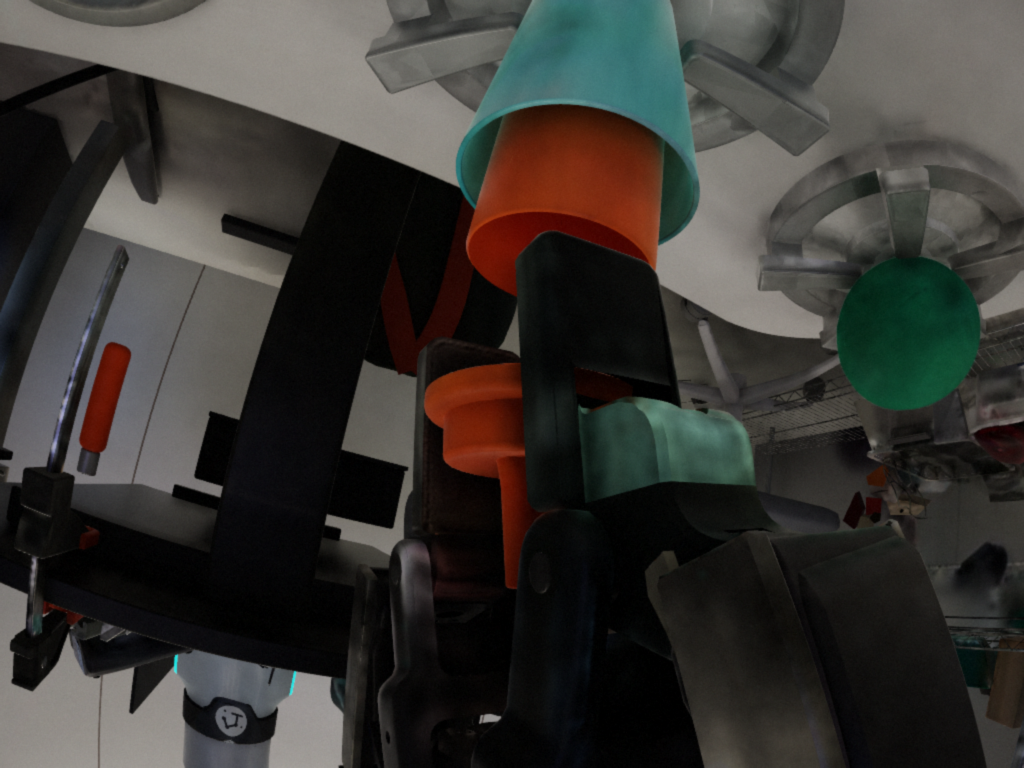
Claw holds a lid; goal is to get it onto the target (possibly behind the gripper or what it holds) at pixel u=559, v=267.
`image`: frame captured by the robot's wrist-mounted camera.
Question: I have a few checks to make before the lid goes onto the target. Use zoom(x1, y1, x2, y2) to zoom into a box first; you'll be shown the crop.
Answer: zoom(300, 130, 750, 580)
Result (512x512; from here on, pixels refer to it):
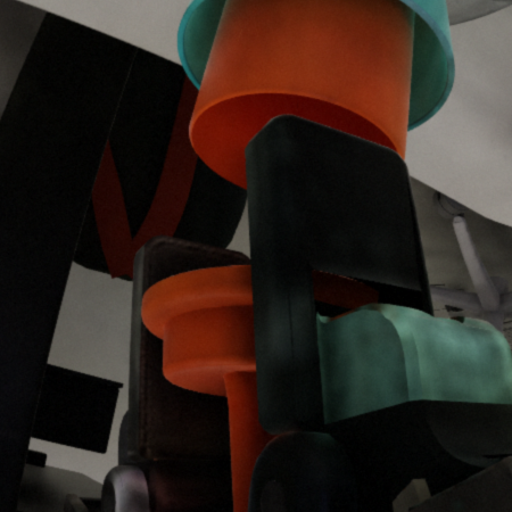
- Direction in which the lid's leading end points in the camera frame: [0.05, -0.94, 0.33]
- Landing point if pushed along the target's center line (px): (293, 155)
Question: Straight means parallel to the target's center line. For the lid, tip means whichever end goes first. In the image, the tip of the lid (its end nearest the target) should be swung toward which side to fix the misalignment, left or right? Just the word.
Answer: right
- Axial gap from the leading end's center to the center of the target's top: 26.0 mm
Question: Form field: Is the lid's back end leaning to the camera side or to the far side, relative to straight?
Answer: The back end leans 2.2° to the camera side.
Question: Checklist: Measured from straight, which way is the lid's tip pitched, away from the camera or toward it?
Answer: The tip is pitched 2.2° away from the camera.
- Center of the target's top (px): (294, 156)
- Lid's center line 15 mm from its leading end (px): (261, 413)
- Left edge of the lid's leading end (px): (143, 303)
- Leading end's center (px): (265, 310)
